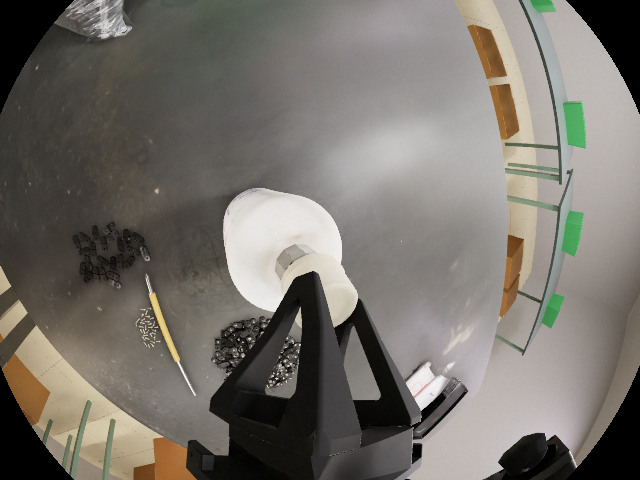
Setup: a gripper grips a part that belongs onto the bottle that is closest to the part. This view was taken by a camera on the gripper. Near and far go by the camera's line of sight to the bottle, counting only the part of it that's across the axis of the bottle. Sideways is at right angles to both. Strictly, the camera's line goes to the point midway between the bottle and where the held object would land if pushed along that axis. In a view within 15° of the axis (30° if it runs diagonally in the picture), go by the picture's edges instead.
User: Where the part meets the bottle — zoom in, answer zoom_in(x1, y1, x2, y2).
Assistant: zoom_in(250, 250, 350, 350)
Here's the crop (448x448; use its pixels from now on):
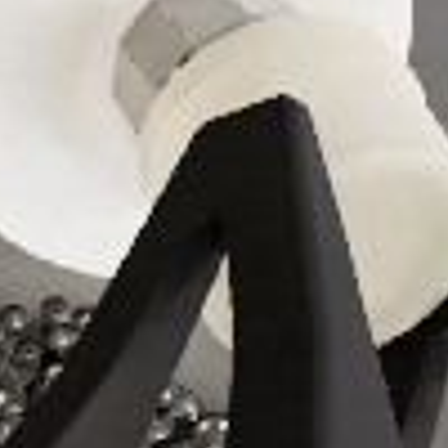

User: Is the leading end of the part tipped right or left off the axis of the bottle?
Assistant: Right

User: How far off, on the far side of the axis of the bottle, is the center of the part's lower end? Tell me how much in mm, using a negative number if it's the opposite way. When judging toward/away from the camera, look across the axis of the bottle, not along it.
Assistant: -0.1

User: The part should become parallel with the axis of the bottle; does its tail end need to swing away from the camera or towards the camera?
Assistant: Towards

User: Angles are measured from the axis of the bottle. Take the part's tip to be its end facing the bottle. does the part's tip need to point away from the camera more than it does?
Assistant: yes
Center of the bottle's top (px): [259, 123]
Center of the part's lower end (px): [278, 137]
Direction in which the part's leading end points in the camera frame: [-0.35, -0.49, 0.80]
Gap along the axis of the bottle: 5.9 mm
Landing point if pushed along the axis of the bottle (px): [261, 120]
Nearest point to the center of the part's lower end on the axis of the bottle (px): [276, 140]
